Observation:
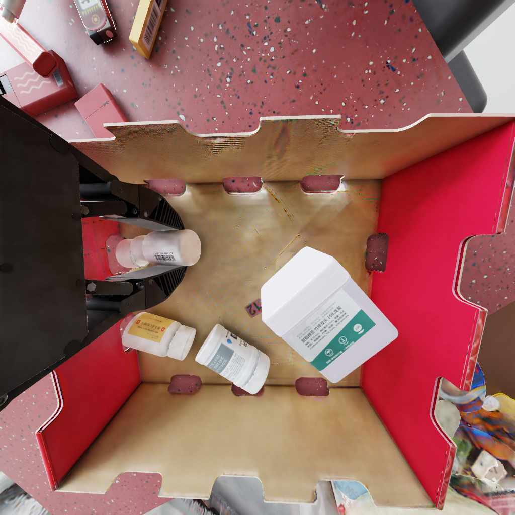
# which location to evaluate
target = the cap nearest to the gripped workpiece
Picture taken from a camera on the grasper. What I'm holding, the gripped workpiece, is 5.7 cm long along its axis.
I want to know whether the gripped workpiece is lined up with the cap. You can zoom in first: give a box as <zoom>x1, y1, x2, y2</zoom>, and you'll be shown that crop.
<zoom>100, 170, 220, 290</zoom>
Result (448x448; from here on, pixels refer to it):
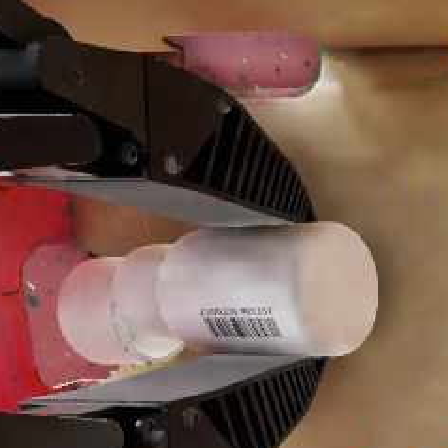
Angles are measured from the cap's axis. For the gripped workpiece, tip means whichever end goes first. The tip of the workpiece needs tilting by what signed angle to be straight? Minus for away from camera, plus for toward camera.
+12°
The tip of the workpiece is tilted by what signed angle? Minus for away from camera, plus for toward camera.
-12°
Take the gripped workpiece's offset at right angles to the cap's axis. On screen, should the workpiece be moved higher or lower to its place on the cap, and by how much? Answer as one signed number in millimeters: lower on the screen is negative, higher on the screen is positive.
-5 mm
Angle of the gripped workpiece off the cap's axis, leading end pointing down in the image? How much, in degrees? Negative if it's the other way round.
0
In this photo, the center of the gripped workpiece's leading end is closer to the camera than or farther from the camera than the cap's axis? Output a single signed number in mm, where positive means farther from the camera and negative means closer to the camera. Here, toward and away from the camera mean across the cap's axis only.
-3
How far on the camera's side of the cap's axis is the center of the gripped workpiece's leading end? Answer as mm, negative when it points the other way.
+3
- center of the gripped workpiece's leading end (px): [159, 292]
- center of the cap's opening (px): [157, 310]
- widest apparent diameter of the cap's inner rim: 95 px
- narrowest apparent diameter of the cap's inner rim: 70 px
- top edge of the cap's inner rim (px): [154, 262]
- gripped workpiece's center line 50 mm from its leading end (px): [318, 289]
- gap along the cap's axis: 3 mm
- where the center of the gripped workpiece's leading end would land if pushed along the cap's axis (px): [148, 292]
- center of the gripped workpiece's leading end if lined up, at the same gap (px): [168, 309]
